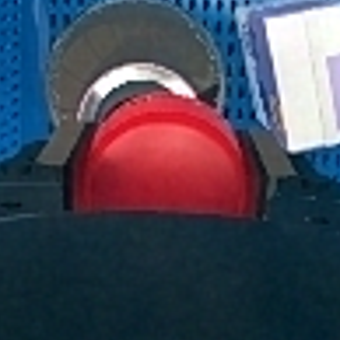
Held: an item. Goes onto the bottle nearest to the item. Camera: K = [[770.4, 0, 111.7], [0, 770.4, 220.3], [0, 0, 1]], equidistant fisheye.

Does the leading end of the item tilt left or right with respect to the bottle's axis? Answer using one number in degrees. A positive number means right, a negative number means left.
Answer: +3
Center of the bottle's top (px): (142, 140)
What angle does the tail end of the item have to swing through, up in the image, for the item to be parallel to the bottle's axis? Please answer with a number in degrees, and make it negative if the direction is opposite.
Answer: +1
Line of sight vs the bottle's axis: 13°
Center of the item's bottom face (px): (165, 168)
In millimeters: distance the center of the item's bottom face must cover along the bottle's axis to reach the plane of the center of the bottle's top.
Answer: Unclear from nearly end-on: about 29 to 48 mm. A look from the side would help.
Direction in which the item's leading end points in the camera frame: [0.07, -0.35, 0.94]
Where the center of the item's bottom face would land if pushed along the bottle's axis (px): (157, 133)
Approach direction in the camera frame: [0.01, -0.32, 0.95]
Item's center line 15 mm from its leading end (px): (165, 191)
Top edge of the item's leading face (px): (166, 92)
